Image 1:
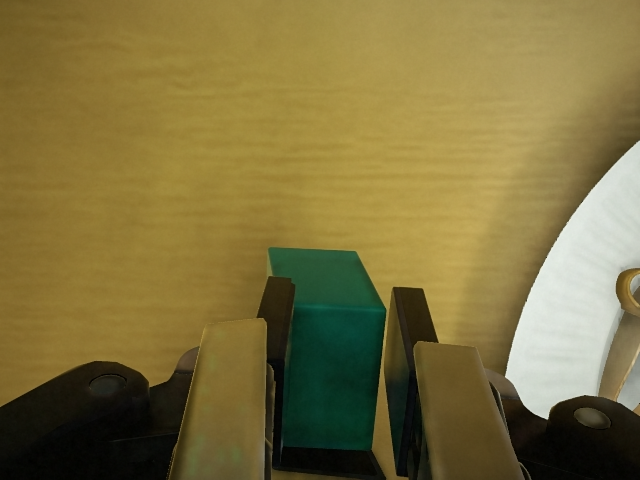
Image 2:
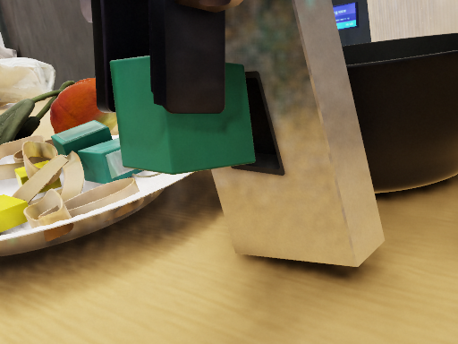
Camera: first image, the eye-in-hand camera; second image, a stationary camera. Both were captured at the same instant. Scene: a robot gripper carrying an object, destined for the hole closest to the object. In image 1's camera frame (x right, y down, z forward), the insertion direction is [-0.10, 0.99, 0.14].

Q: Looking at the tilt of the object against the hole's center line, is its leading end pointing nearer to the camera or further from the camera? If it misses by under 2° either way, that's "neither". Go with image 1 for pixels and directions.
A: further
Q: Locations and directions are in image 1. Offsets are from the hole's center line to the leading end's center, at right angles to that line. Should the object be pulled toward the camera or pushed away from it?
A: pushed
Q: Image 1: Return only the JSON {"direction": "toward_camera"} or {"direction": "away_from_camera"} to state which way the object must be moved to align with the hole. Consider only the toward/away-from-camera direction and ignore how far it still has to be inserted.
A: {"direction": "away_from_camera"}
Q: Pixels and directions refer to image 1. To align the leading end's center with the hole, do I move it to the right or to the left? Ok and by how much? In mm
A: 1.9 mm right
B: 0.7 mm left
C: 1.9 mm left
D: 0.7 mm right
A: A
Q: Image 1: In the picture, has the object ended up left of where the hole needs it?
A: Yes
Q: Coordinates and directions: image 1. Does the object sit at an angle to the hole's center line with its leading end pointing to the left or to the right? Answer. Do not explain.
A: right
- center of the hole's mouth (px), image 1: [317, 439]
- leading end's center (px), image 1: [312, 407]
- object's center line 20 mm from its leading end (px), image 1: [315, 333]
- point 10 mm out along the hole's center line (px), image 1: [321, 401]
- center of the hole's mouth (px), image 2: [243, 123]
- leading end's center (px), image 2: [224, 113]
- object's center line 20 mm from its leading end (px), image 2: [179, 112]
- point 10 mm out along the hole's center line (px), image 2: [224, 130]
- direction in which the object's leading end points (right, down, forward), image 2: [0.65, -0.09, 0.76]
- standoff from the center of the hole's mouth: 10.7 mm
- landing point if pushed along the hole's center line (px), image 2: [245, 106]
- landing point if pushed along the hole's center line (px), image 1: [308, 449]
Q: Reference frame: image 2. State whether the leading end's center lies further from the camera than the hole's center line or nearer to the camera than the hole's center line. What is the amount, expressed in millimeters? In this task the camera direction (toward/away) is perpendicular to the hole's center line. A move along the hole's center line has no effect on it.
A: nearer, 3.5 mm
